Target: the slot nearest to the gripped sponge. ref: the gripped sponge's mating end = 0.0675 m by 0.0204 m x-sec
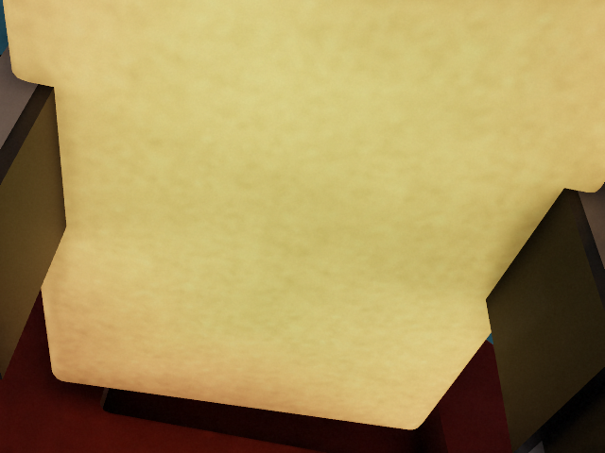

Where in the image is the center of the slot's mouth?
(284,400)

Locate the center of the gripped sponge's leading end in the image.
(246,361)

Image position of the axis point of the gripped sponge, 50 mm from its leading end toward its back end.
(291,173)

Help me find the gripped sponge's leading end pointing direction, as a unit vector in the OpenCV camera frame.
[-0.19, 0.66, 0.73]

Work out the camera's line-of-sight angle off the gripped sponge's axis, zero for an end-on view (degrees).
30.9°

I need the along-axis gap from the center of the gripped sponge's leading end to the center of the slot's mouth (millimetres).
8 mm

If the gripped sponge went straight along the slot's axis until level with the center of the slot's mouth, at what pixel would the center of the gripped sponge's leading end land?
(237,387)

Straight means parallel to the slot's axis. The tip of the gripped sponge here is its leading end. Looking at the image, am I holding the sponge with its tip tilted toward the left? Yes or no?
No

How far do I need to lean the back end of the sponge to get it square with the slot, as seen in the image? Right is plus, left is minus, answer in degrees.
2.1°

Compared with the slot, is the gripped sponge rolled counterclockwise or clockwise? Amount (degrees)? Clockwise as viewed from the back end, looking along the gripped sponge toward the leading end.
Clockwise, 0.3°

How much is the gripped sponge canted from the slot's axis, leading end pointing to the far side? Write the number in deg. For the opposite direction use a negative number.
14.6

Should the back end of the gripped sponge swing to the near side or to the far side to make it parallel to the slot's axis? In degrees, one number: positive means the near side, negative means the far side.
-14.6

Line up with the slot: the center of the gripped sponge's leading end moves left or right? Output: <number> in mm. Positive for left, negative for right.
-10

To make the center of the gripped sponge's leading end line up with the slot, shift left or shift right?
Right

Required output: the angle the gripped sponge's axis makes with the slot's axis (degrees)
14.7°
